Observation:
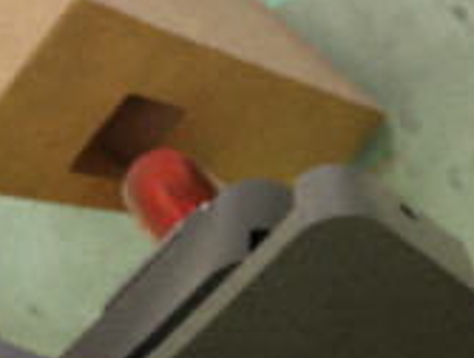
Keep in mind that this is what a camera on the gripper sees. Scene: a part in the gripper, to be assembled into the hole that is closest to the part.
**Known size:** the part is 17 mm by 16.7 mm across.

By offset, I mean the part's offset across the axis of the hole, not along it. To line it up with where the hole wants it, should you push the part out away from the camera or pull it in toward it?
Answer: Pull in
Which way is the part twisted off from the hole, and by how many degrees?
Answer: Clockwise, 12°
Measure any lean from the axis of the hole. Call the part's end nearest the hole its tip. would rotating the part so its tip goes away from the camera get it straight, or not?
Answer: yes
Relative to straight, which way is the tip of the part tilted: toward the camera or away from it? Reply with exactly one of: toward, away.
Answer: toward
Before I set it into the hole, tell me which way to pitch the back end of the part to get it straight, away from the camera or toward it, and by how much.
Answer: Toward the camera by 9°
